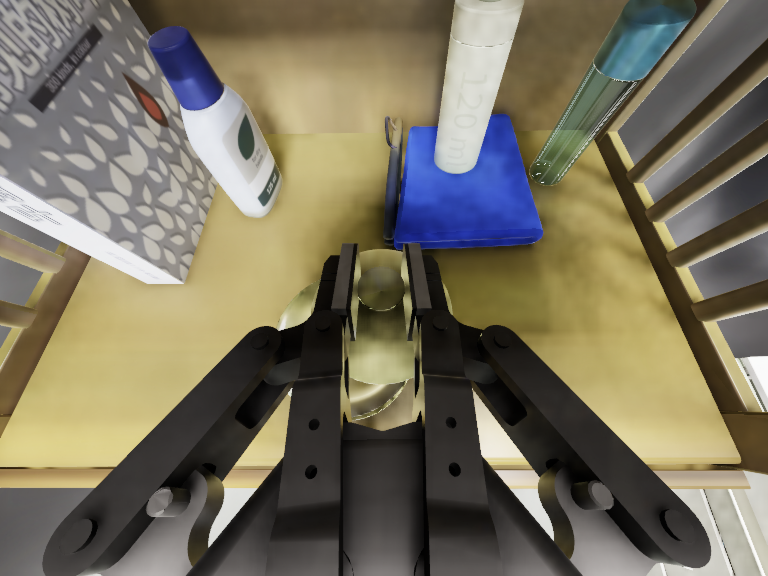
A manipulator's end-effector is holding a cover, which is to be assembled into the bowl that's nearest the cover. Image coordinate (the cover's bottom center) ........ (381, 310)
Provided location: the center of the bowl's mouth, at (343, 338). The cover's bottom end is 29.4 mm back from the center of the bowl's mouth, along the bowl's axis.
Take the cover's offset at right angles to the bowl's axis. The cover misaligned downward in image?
No
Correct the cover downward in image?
Yes
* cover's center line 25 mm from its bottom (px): (381, 291)
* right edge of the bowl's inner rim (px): (411, 337)
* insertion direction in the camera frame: [0.01, 0.40, 0.92]
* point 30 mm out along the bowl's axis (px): (334, 325)
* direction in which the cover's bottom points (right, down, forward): [0.00, 0.41, 0.91]
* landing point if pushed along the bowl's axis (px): (382, 324)
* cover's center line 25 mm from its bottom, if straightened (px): (380, 291)
